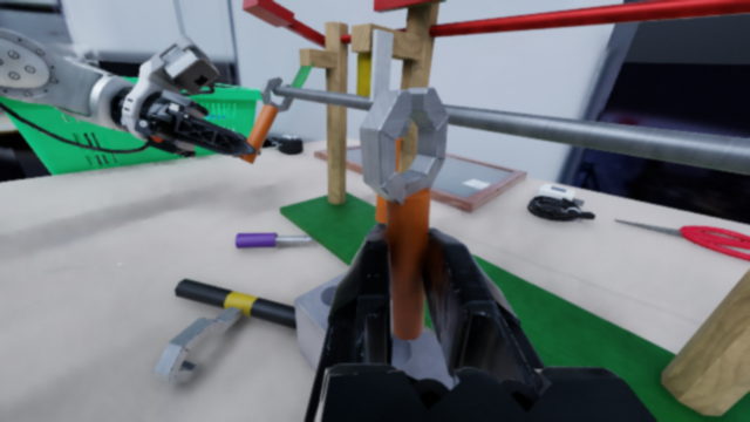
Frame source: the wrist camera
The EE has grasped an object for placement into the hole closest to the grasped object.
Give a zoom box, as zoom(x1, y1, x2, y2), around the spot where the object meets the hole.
zoom(310, 230, 480, 400)
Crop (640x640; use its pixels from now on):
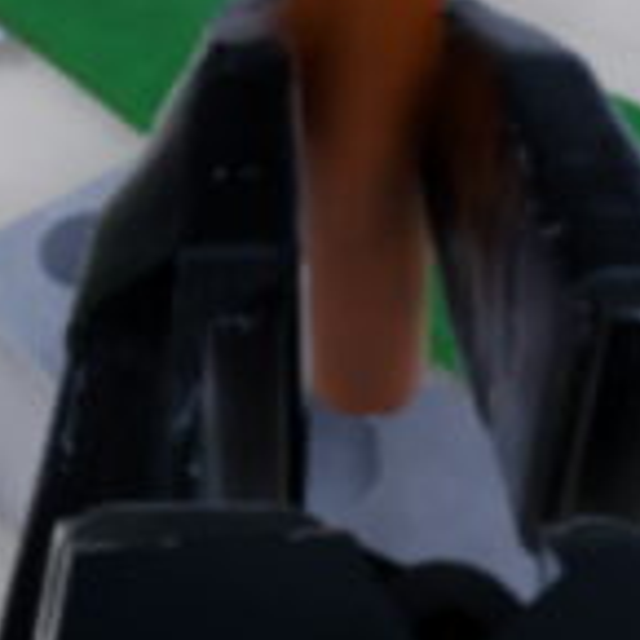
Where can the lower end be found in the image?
[362, 364]
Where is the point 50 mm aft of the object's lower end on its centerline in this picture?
[364, 21]
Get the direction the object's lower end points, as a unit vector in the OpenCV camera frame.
[0.05, 0.89, 0.45]
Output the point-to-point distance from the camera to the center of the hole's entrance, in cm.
14.8 cm
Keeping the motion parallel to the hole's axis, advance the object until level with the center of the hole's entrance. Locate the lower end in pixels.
[348, 452]
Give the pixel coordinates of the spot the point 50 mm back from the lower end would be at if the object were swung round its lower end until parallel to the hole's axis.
[418, 18]
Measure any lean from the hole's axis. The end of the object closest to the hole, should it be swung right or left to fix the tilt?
It should be swung left.
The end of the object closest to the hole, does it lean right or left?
It leans right.
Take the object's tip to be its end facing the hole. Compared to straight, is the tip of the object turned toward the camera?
No
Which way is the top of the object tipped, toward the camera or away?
toward
